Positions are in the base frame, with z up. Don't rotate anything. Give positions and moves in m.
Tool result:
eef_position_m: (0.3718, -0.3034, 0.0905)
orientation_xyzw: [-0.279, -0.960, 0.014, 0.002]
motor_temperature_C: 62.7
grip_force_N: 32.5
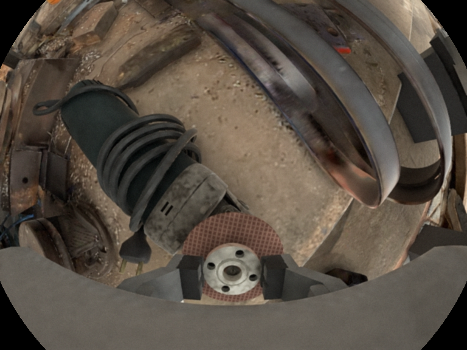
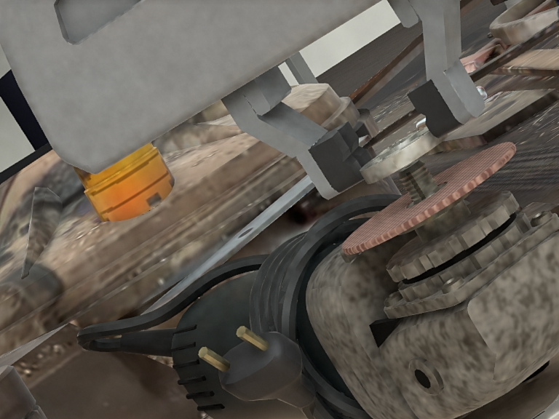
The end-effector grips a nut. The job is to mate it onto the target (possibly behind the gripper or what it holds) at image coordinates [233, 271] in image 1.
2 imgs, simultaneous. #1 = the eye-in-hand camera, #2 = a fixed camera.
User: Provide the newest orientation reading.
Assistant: [-0.279, -0.960, 0.014, 0.002]
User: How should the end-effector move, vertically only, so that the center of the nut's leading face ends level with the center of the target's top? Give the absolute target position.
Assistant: (0.3718, -0.3034, 0.0889)
